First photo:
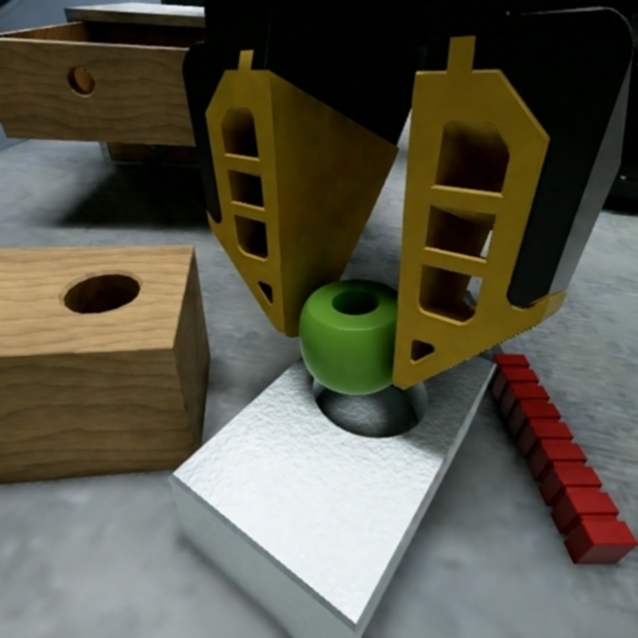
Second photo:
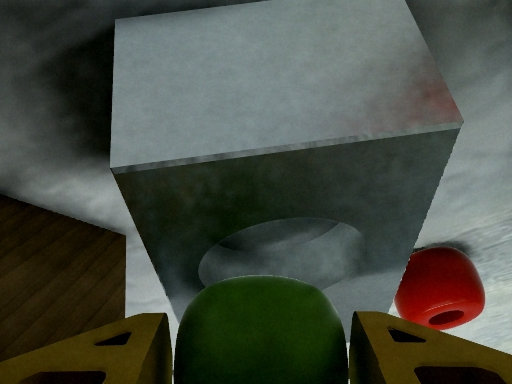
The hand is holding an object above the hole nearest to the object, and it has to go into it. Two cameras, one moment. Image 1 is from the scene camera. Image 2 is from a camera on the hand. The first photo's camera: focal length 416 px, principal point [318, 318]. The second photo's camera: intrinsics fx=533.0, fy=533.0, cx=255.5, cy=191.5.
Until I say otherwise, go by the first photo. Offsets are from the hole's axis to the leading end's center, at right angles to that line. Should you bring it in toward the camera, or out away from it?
In toward the camera

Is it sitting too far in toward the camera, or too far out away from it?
Too far out away from it

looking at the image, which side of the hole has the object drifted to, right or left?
left

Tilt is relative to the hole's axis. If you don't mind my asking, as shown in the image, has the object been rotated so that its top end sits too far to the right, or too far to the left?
Its top end sits 7° too far to the left.

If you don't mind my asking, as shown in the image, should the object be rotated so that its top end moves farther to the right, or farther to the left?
Its top end should move 7° farther to the right.

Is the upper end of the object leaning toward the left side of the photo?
Yes

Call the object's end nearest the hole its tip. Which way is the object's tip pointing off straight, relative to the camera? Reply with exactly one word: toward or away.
toward

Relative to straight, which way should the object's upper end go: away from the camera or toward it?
Its upper end should go toward the camera.

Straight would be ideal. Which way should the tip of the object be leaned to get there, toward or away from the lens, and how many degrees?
Away from the lens, 3°
